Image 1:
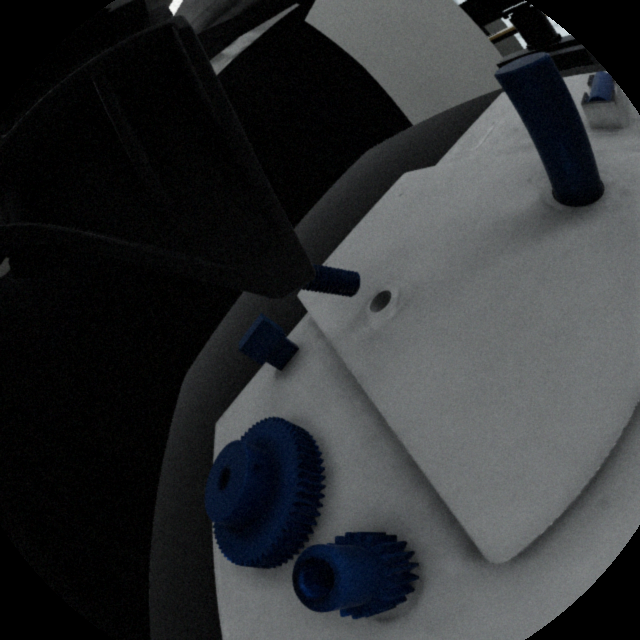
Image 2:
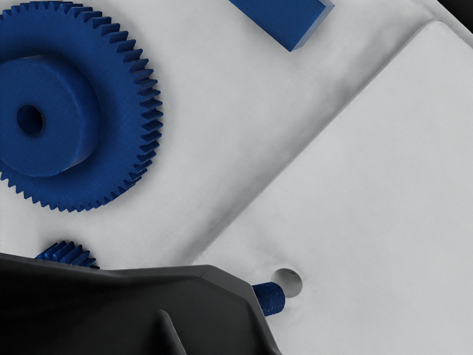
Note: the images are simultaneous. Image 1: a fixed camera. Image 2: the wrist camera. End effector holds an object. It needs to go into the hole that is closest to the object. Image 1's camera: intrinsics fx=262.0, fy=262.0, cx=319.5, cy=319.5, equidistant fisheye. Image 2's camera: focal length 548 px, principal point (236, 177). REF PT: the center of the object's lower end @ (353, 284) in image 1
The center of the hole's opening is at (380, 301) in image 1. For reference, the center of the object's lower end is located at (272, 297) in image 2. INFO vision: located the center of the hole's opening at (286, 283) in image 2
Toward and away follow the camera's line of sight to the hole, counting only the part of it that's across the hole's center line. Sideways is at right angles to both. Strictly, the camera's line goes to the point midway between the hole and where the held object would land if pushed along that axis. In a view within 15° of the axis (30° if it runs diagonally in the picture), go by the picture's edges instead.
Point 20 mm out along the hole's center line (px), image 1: (338, 261)
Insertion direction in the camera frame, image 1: [0.72, 0.56, 0.42]
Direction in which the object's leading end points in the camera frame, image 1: [0.92, 0.09, 0.39]
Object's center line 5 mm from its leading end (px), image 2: (260, 300)
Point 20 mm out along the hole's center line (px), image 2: (268, 322)
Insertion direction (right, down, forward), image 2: [0.29, -0.30, 0.91]
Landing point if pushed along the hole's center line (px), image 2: (282, 277)
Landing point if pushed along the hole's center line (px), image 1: (375, 305)
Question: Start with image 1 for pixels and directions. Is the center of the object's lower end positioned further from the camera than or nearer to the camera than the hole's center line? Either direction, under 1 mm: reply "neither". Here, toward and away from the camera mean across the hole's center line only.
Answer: neither
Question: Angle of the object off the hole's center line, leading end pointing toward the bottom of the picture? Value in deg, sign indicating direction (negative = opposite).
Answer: -28
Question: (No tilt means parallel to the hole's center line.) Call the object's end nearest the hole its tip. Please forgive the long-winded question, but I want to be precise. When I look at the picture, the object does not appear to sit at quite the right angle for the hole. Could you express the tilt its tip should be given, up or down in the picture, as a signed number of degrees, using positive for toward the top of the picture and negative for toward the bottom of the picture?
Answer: -28°
